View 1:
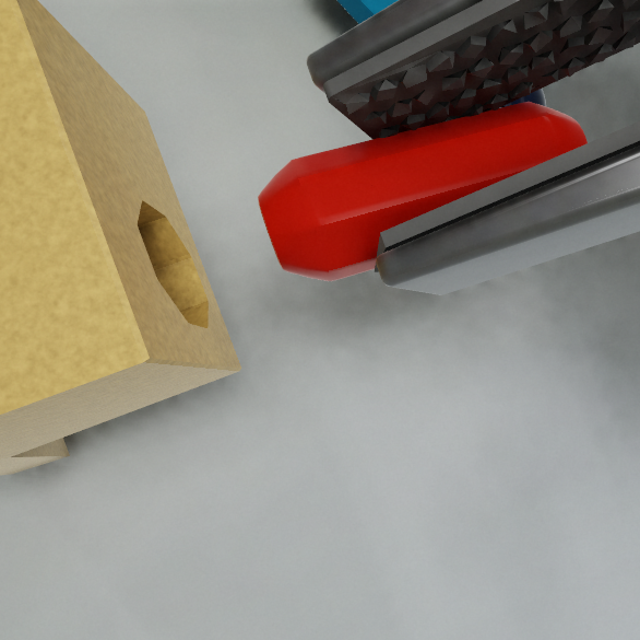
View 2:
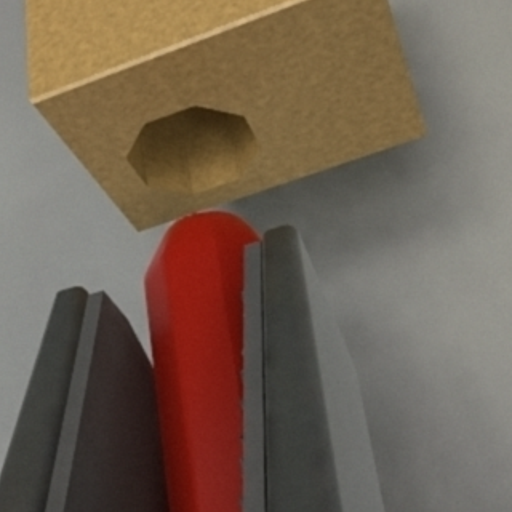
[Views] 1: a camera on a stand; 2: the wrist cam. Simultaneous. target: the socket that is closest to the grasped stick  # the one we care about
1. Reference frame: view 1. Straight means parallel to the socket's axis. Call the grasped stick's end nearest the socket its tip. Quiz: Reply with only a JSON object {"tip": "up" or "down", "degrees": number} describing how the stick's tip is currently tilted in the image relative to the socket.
{"tip": "up", "degrees": 4}
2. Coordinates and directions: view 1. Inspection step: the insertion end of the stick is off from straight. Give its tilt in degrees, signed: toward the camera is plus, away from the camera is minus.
5°
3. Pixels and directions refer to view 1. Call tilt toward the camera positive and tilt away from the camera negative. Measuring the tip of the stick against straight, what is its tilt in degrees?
+5°
